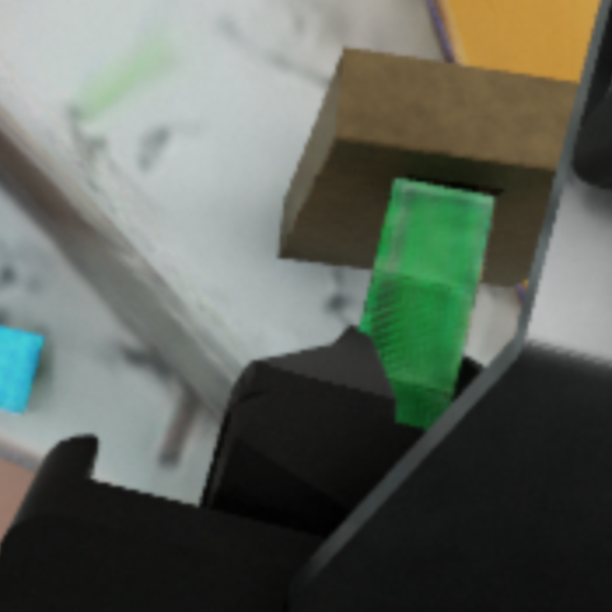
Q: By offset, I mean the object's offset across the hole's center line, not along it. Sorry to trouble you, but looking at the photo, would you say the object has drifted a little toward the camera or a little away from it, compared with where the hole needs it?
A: toward

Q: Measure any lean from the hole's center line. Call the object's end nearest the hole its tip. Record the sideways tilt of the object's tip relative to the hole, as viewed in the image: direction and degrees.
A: Right, 8.0°

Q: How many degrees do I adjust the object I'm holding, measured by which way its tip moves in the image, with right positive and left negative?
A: -8.0°

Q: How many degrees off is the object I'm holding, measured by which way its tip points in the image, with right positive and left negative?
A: 8.0°
